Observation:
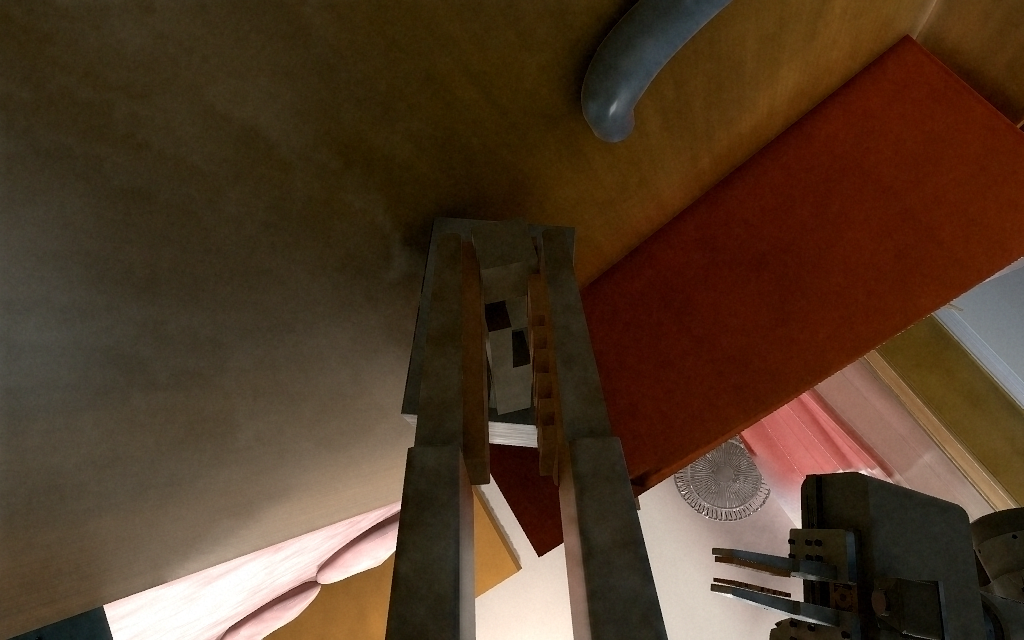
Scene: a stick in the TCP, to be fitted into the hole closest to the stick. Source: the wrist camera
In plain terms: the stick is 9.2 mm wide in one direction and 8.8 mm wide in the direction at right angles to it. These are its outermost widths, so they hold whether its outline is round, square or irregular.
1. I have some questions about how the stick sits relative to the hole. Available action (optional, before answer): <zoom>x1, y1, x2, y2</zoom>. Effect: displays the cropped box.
<zoom>460, 340, 580, 460</zoom>
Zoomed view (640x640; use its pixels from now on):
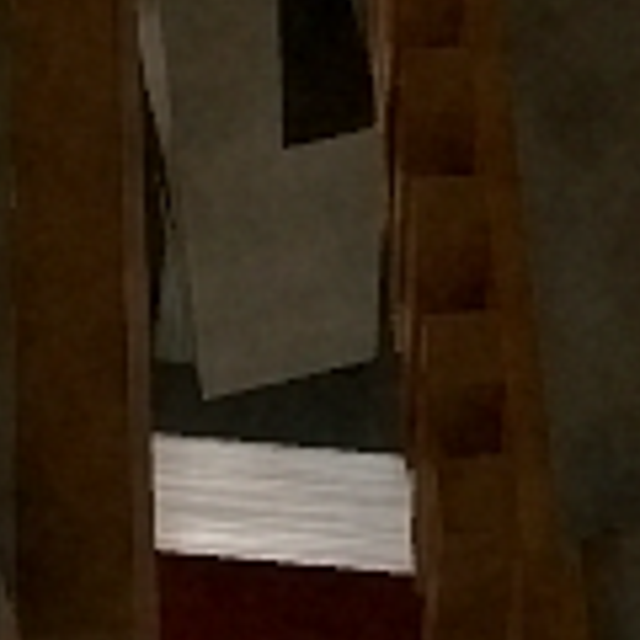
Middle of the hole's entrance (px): (267, 269)
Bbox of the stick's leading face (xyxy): [166, 206, 375, 399]

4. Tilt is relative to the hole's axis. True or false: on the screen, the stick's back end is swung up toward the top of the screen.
True

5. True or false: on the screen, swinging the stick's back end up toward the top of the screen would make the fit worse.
True

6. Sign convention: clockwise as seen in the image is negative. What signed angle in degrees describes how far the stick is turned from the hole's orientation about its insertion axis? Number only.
19.1

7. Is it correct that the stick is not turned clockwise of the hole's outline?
Yes

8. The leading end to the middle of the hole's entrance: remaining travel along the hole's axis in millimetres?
Can't tell exactly when looking along the axis: about 0 to 6 mm. A look from the side would help.
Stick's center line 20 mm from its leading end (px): (263, 154)

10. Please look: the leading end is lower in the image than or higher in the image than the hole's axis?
Lower

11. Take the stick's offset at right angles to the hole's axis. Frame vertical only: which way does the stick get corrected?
Toward the top
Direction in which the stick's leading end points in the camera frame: [0.01, 0.47, 0.88]
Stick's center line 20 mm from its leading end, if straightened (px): (264, 205)
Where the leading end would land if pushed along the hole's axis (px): (270, 309)
